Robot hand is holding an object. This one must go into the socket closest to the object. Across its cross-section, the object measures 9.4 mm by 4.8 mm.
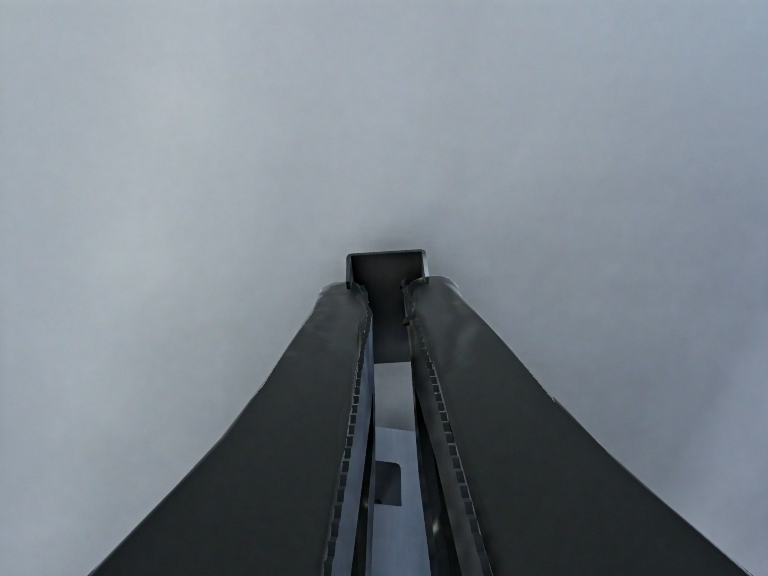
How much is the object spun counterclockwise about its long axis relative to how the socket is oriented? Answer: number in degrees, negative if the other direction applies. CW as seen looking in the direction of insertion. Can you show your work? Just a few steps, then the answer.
Across its leading end, its midline runs from (361, 375) to (426, 372)
Matched to the socket, that would run from (361, 374) to (427, 373)
So it's rolled about 2° counterclockwise
Final answer: 2
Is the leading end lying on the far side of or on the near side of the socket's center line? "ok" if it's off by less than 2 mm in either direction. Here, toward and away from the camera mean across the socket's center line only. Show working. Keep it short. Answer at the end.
Leading end at (394, 373), socket at (364, 480)
Gap along the axis ≈ 14.1 mm
Pushed straight in, it lands at (372, 426)
Its miss has a component of 52.5 px to the far side
Scale that way ≈ 5.77 px/mm
Offset = 52.5 / 5.77 = 9.1 mm
Final answer: Far side
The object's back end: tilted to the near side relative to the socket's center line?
Yes
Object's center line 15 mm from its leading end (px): (389, 300)
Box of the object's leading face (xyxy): [361, 358, 428, 389]
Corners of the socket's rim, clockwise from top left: (327, 454), (400, 463), (401, 506), (324, 498)
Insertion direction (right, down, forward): [-0.23, 0.70, 0.67]
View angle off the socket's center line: 29°
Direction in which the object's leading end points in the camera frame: [0.05, 0.71, 0.70]
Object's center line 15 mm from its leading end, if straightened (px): (423, 302)
